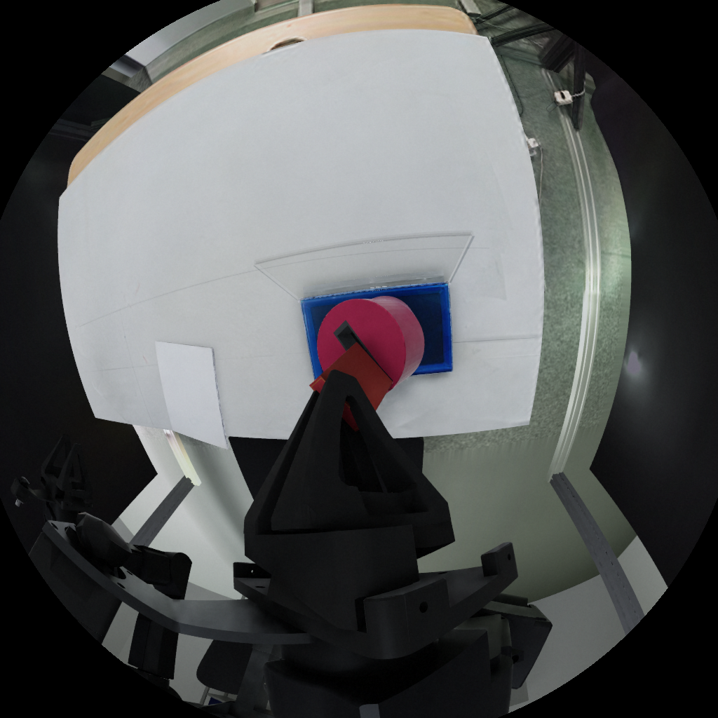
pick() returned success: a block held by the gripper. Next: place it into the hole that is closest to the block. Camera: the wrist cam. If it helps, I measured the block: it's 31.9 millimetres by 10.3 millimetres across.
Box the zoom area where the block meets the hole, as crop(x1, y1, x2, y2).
crop(310, 300, 440, 430)
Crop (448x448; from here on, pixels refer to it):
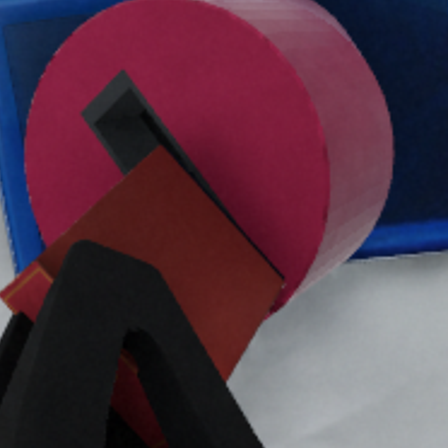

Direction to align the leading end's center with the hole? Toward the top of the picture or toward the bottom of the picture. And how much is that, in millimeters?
Up, 11.5 mm

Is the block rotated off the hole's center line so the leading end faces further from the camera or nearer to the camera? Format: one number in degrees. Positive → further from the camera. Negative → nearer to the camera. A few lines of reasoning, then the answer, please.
Leading end at [207, 226]
10 mm back along its center line: [185, 252]
If it were straight, that would be at [179, 238]
The difference has a component of 0.0 px further from the camera
At about 5.17 px/mm, that's 0.0 / 5.17 = 0.0 mm
Its back end leans asin(0.0 / 10) = 0° that way
Answer: 0

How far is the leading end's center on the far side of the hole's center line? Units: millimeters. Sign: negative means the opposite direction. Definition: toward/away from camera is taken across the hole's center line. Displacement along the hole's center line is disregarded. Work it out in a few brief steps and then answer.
Leading end at [207, 226], hole at [161, 174]
Gap along the axis ≈ 6.7 mm
Pushed straight in, it lands at [224, 218]
Its miss has a component of 43.6 px nearer to the camera
Scale that way ≈ 4.74 px/mm
Offset = 43.6 / 4.74 = 9.2 mm
Answer: -9.2

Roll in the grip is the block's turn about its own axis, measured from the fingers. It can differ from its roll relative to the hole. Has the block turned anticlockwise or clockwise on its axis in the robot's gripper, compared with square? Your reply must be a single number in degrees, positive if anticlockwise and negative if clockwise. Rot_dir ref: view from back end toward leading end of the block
0

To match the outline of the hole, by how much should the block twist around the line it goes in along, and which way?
Anticlockwise, 2°.

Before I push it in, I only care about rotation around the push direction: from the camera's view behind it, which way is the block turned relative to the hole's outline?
Clockwise

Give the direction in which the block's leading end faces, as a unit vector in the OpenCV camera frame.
[0.39, -0.42, 0.82]

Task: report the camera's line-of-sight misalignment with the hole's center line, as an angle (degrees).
32°
